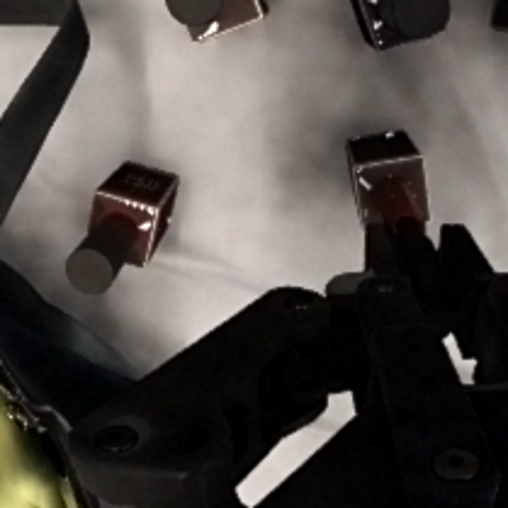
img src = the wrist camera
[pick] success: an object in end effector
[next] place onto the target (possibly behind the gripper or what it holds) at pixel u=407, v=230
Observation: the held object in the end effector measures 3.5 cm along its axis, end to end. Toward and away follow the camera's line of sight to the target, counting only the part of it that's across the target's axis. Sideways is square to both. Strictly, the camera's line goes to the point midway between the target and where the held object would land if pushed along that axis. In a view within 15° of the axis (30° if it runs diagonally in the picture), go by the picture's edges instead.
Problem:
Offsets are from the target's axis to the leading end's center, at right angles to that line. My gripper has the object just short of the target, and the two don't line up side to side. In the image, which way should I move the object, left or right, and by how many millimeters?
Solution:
Right, 2.6 mm
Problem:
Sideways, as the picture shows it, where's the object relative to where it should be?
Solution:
Too far left
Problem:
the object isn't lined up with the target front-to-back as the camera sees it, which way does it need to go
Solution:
forward, toward the camera
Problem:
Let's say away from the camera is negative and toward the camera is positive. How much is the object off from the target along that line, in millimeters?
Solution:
-2.9 mm
